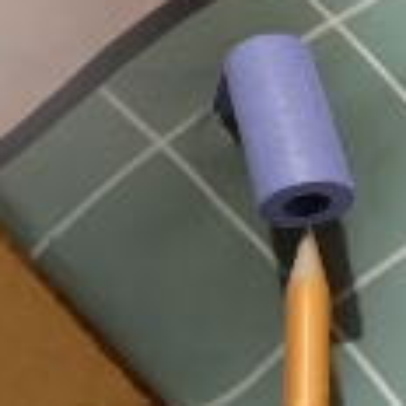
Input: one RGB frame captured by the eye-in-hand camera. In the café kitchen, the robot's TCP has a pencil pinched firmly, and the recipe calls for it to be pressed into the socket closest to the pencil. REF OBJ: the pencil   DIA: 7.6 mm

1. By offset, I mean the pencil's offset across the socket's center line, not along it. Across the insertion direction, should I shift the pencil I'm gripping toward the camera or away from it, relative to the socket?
I should shift it toward the camera.

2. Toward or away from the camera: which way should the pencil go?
Toward the camera

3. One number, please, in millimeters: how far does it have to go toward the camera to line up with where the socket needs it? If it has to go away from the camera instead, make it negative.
+3.4 mm

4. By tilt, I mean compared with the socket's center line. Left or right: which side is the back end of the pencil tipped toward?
Left

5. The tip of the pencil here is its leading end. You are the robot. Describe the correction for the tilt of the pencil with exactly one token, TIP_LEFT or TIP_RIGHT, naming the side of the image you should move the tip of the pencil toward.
TIP_LEFT

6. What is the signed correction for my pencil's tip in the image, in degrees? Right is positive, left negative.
-12°
